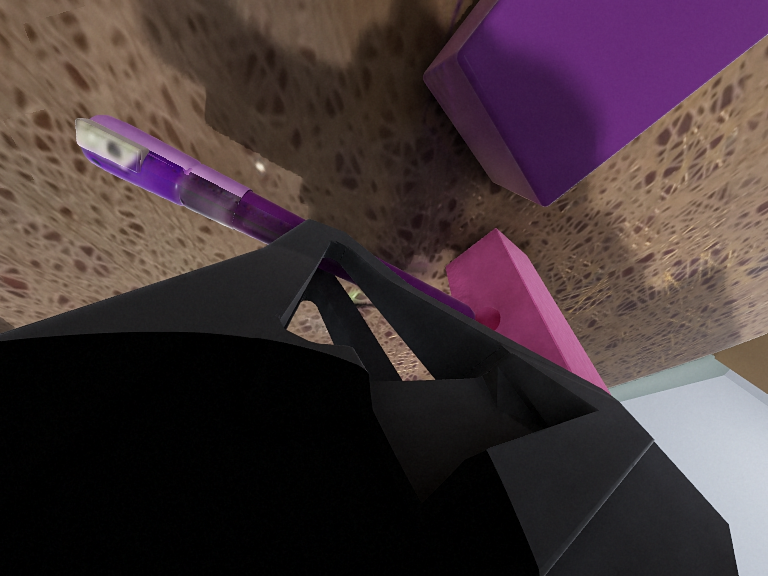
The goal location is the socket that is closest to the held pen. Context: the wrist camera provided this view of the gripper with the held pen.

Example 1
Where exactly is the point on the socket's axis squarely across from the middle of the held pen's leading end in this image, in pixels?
(470, 310)
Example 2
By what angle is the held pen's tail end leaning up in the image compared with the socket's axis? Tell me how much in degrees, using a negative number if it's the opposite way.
-3
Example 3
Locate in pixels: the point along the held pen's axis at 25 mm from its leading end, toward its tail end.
(423, 299)
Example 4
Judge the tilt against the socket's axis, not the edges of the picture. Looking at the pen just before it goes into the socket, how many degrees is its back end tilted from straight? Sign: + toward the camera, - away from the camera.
-4°
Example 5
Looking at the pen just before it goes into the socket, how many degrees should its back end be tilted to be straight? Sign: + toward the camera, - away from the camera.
+4°
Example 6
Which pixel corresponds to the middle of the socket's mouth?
(486, 320)
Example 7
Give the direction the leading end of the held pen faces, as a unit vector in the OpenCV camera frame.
[0.85, 0.40, 0.35]
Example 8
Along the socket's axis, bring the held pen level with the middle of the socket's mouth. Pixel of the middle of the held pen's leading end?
(482, 329)
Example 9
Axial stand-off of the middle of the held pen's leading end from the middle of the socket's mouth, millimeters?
12 mm
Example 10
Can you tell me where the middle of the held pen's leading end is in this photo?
(465, 319)
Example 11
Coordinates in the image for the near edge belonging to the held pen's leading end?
(473, 325)
